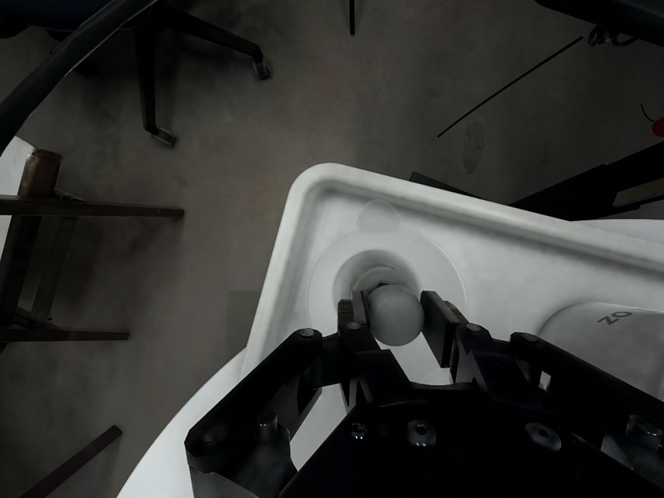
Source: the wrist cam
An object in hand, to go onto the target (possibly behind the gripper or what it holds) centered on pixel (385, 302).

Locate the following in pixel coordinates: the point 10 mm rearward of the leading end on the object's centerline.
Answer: (396, 319)

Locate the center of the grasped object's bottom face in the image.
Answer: (392, 313)

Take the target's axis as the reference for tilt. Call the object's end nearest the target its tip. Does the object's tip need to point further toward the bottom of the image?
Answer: Yes

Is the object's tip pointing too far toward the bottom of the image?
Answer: No

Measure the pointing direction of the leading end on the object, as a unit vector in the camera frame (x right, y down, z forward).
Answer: [0.00, -0.07, 1.00]

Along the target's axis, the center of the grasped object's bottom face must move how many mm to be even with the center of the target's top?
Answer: Unclear from nearly end-on: about 0 to 15 mm. A side view would settle it.

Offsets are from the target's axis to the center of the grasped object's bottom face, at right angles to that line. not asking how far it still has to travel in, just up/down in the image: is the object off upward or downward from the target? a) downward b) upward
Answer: a

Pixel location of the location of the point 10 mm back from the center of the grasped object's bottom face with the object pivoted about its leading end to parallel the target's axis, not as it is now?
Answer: (394, 316)

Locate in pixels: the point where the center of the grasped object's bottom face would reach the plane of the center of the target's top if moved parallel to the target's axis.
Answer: (391, 312)

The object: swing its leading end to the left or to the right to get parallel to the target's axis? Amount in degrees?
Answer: 5° right

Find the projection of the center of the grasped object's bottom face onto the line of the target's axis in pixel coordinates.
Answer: (385, 303)
